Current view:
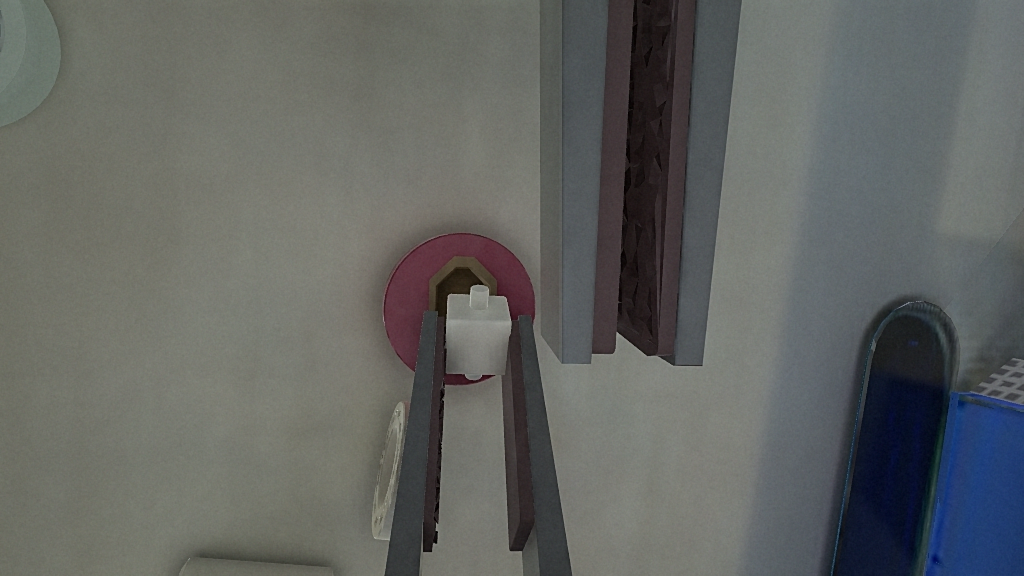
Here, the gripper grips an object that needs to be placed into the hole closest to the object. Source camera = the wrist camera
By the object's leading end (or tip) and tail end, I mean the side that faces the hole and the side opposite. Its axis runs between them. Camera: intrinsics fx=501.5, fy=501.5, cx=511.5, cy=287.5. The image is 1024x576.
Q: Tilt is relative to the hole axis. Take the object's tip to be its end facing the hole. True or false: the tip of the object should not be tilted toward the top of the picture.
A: True

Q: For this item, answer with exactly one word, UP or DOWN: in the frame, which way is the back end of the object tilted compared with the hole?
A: DOWN

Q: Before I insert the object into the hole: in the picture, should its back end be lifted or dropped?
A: Lifted

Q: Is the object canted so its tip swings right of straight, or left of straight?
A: Right

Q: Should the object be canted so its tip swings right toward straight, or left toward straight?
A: Left

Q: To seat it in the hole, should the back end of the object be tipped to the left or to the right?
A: right
